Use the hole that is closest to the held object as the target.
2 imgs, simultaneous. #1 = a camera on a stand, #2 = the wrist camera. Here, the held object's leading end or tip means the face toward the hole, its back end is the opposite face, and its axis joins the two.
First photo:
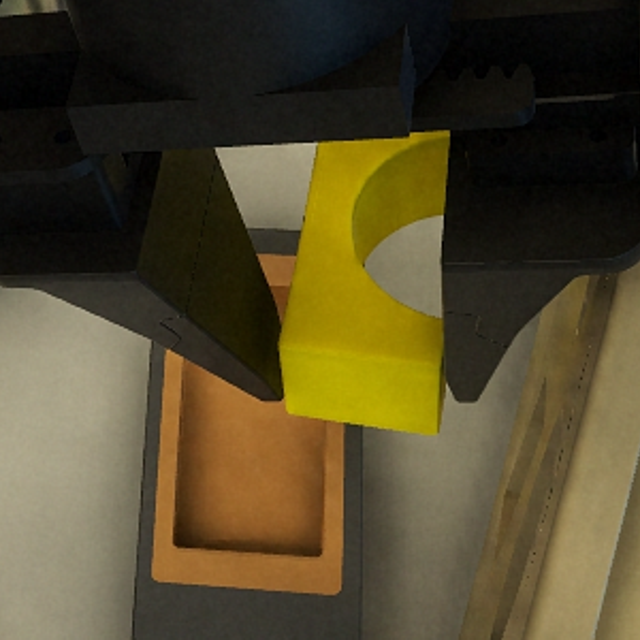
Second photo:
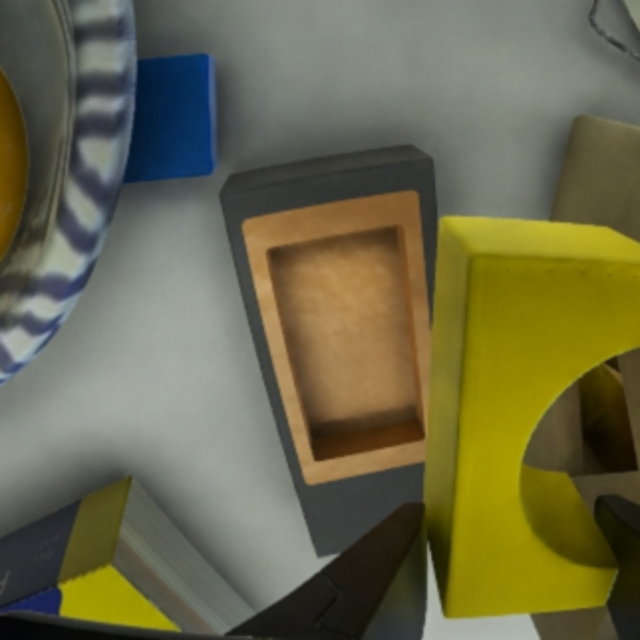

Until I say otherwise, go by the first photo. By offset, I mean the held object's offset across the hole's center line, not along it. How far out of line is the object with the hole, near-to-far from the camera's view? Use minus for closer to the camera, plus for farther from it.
+15 mm

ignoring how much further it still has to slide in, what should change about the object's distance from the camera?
make it closer

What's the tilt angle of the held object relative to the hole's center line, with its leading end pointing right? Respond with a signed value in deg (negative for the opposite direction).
7

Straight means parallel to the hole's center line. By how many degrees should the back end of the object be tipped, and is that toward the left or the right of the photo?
7°, toward the right.

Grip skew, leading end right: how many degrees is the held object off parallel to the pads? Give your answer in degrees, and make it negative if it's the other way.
-7

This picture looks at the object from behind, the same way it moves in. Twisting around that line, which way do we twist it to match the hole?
Counterclockwise.

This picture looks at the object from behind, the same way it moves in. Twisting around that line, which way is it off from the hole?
Clockwise.

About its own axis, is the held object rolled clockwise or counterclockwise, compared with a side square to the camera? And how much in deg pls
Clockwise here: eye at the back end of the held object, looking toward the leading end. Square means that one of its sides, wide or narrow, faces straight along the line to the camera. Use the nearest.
12° clockwise

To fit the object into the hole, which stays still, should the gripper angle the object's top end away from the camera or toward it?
Angle the top end 5 degrees toward the camera.
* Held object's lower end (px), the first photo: (384, 292)
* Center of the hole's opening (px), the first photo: (252, 413)
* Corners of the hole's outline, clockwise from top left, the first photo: (187, 281), (328, 288), (323, 558), (171, 547)
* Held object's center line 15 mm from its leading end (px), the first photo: (382, 255)
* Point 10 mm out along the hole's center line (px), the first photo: (253, 399)
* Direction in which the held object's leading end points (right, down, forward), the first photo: [0.22, 0.53, 0.82]
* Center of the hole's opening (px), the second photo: (353, 354)
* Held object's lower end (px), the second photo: (508, 382)
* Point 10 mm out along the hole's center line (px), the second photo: (358, 373)
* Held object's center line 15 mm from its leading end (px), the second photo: (529, 423)
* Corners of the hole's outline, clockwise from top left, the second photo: (264, 248), (404, 224), (426, 439), (314, 462)
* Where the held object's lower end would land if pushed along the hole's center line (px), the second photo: (447, 291)
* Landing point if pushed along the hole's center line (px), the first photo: (367, 367)

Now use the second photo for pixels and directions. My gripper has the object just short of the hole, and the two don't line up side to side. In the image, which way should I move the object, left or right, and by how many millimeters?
Left, 28 mm

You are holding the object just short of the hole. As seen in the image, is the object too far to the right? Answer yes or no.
Yes
